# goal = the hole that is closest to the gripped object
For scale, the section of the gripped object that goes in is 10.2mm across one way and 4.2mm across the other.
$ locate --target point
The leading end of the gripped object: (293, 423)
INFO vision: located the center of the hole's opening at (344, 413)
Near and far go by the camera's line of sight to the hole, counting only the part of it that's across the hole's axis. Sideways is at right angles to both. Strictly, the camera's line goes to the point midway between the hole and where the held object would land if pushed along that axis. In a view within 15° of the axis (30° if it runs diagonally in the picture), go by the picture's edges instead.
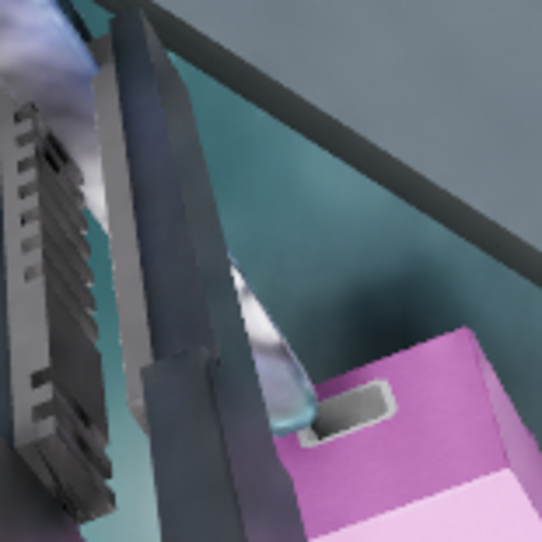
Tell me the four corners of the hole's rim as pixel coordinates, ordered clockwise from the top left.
(301, 412), (380, 381), (388, 414), (307, 444)
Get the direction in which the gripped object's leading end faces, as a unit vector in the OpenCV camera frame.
[0.40, 0.60, 0.69]
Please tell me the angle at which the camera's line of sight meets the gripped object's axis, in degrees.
41.5°
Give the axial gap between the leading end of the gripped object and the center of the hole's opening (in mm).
1.9 mm
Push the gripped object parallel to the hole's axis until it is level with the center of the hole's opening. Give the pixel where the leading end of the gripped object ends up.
(298, 431)
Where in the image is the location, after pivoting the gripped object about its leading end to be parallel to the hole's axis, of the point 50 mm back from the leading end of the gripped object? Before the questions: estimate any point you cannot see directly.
(123, 189)
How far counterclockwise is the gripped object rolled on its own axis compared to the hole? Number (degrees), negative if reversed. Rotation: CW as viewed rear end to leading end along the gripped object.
-0.5
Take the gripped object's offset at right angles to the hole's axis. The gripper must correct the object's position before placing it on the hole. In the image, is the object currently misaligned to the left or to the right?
To the left
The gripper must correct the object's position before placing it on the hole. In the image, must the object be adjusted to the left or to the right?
To the right
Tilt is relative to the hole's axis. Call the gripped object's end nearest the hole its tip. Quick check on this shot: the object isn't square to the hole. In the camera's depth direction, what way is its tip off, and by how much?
Toward the camera, 1.8°
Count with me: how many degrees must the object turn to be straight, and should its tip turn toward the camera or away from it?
1.8 degrees, away from the camera.
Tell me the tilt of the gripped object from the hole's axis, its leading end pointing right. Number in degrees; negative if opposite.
-1.1
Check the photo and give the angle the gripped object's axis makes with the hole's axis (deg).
2.0°
